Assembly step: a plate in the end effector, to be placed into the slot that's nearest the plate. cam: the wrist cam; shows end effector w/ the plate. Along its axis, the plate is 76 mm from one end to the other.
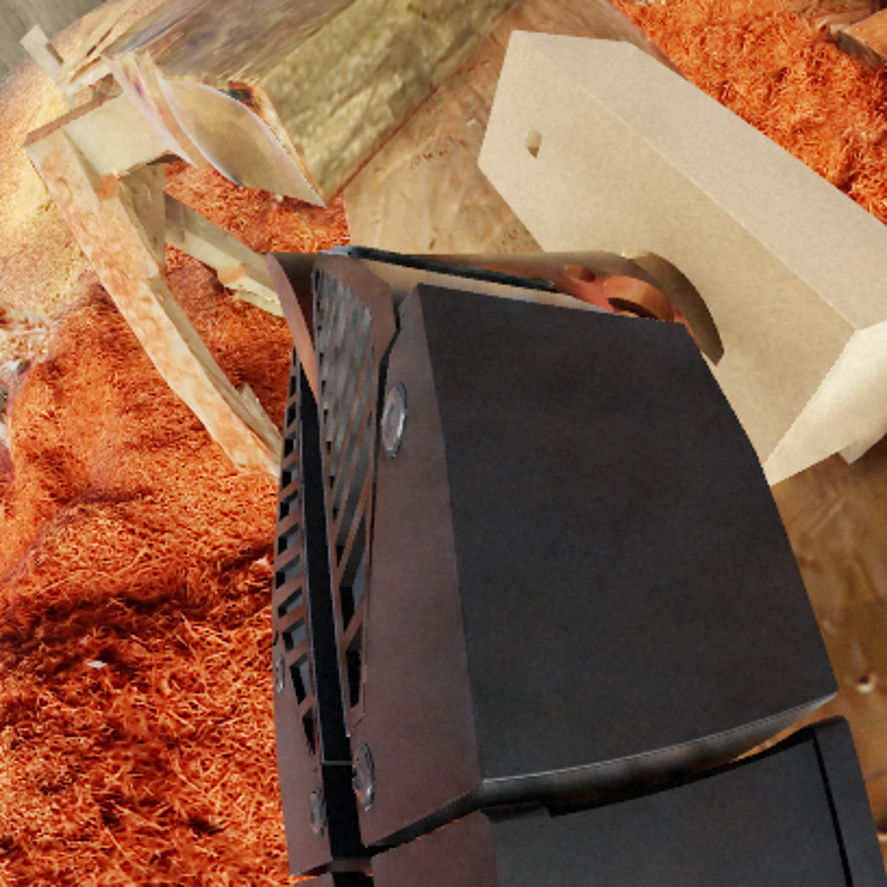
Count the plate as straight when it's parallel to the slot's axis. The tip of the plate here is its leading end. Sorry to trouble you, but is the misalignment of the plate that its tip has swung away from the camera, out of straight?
Yes

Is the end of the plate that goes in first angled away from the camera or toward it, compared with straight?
away

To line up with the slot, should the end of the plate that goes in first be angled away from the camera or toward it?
toward

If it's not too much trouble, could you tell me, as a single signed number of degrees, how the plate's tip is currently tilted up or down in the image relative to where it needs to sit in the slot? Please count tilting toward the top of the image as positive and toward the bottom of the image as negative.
-2°

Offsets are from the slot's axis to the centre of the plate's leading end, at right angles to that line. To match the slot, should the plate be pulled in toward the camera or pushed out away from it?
Pushed out

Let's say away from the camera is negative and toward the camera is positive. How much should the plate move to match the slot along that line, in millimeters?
-5 mm

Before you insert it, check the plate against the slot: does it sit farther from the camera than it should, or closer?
Closer
